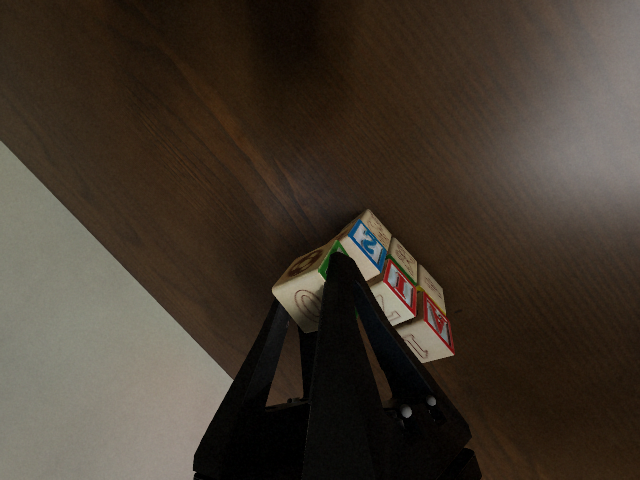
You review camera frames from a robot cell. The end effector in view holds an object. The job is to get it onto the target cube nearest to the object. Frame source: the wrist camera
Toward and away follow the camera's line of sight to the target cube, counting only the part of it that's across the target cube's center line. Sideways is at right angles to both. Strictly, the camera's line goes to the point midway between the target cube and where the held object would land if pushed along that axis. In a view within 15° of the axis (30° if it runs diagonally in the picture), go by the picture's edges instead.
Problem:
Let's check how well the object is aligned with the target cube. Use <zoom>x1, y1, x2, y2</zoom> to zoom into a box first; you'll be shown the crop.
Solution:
<zoom>220, 190, 380, 350</zoom>
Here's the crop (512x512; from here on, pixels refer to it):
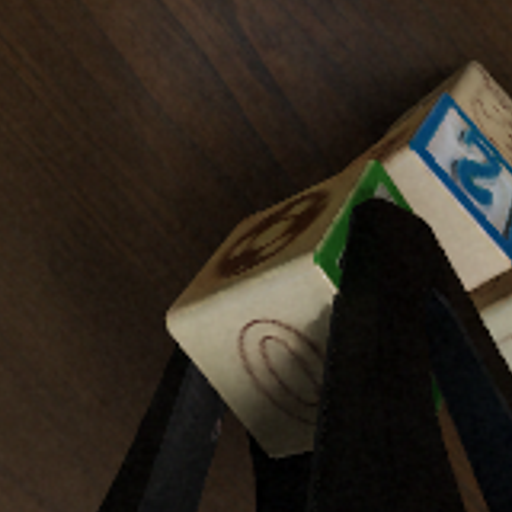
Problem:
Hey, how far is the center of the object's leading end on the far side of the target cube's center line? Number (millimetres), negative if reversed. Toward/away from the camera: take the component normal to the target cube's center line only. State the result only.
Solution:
0
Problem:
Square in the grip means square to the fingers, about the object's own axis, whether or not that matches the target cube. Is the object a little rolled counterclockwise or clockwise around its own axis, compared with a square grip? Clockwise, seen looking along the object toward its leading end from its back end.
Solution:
Clockwise
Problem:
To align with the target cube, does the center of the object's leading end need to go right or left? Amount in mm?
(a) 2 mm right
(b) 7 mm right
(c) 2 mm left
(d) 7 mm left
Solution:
b
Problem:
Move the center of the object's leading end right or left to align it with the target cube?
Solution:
Right
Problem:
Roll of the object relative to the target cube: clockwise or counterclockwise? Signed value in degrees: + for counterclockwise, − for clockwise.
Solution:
-10
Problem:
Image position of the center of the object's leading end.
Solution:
x=353, y=254
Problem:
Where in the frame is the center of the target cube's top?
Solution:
x=402, y=246
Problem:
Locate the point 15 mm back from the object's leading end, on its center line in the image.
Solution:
x=325, y=307
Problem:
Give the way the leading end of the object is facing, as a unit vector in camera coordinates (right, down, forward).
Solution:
[0.34, -0.45, 0.83]
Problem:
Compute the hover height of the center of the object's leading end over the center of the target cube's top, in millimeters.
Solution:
10
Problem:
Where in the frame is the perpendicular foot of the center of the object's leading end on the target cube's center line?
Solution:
x=386, y=275
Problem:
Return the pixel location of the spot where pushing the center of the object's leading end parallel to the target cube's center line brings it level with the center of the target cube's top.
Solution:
x=371, y=226
